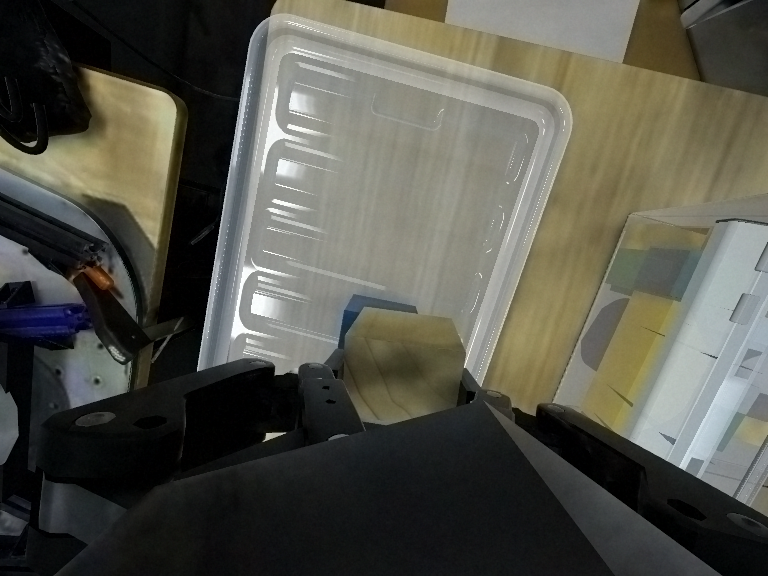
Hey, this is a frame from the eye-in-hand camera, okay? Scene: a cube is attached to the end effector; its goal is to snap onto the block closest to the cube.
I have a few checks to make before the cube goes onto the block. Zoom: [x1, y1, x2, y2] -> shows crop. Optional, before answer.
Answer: [320, 210, 530, 420]
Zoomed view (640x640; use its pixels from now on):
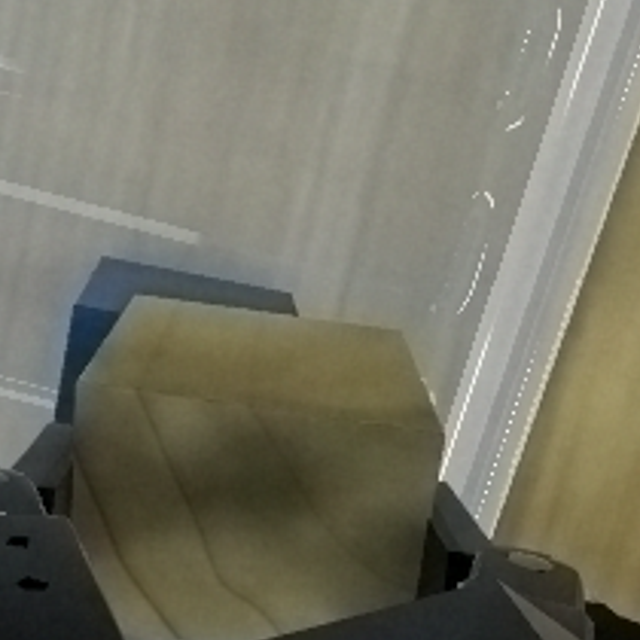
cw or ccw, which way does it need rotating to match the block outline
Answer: cw
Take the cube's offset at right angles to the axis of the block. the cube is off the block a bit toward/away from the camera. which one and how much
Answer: toward, 11.1 mm
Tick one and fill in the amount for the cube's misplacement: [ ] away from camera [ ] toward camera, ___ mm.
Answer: Toward camera, 11.1 mm
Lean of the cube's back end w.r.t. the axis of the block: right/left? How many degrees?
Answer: Left, 4°
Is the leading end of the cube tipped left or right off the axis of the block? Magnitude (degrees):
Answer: Right, 4°
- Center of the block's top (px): (169, 438)
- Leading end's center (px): (250, 441)
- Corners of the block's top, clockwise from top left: (72, 302), (310, 349), (261, 567), (33, 523)
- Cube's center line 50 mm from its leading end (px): (235, 579)
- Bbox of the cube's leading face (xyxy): [107, 293, 403, 585]
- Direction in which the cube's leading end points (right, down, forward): [0.10, -0.18, 0.98]
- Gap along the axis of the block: 26.3 mm
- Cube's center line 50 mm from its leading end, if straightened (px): (259, 583)
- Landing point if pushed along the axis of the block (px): (247, 393)
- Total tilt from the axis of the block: 4°
